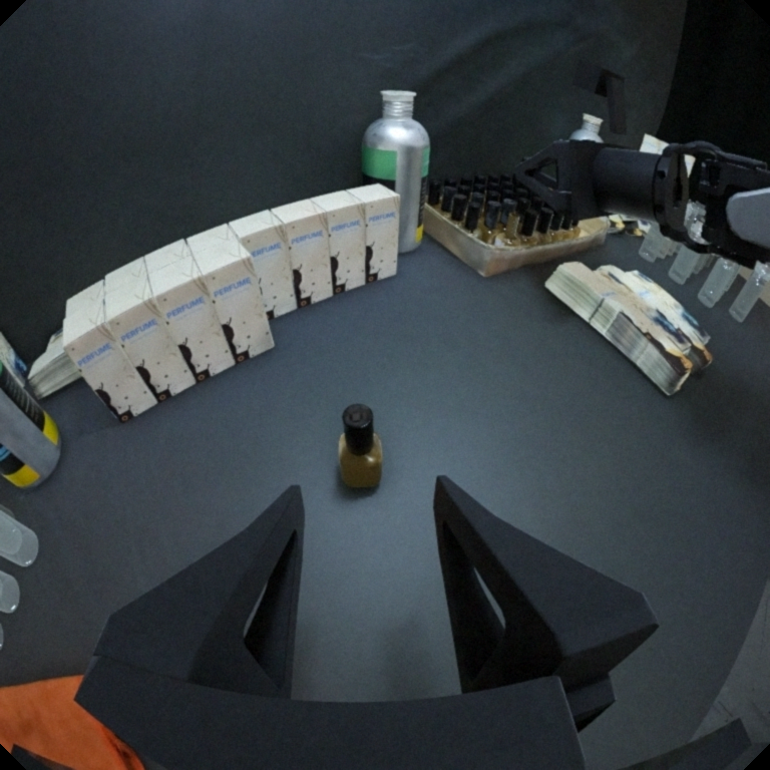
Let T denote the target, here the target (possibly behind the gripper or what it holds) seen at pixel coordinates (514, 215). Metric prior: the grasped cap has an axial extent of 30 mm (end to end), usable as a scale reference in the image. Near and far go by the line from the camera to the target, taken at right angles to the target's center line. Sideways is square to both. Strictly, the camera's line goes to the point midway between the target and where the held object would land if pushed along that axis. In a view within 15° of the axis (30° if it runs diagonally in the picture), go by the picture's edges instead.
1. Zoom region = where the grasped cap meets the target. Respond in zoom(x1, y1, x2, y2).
zoom(460, 160, 570, 270)
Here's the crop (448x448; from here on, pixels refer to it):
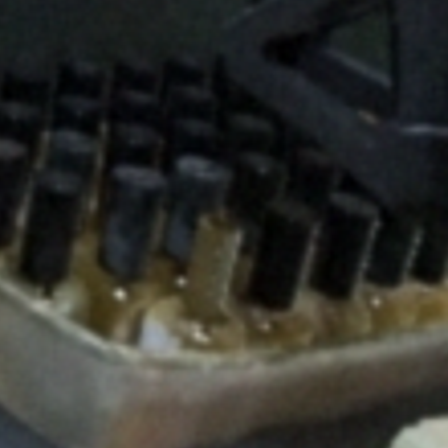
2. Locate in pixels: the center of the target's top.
[220, 224]
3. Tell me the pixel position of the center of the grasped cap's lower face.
[261, 98]
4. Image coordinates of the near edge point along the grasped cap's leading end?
[259, 107]
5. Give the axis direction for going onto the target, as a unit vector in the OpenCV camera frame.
[-0.02, 0.63, 0.78]
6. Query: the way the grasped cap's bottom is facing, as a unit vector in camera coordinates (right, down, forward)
[-0.01, 0.60, 0.80]
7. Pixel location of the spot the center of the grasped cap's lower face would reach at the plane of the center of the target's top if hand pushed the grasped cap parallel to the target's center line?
[230, 231]
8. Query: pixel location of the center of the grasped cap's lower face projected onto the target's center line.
[250, 92]
